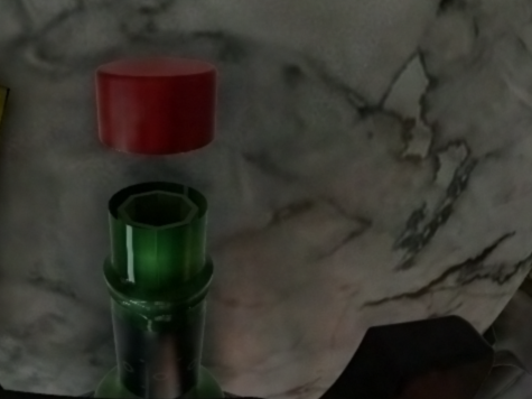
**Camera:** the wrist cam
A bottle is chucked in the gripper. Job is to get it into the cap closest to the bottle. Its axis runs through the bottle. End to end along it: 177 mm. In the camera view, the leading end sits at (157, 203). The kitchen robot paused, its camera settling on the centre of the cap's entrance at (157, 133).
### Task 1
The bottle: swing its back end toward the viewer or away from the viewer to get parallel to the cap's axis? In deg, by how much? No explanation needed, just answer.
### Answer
away, 1°

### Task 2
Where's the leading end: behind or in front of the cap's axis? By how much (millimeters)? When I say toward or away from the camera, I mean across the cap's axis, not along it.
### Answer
behind, 2 mm

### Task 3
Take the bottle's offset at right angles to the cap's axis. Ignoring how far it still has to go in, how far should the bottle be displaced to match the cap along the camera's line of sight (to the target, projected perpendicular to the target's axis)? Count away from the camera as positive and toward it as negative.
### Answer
-2 mm
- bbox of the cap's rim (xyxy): [101, 117, 213, 154]

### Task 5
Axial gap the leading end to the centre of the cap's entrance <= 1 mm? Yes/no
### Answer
no
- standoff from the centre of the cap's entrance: 17 mm
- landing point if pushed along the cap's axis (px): (156, 130)
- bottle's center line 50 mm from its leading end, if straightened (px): (159, 349)
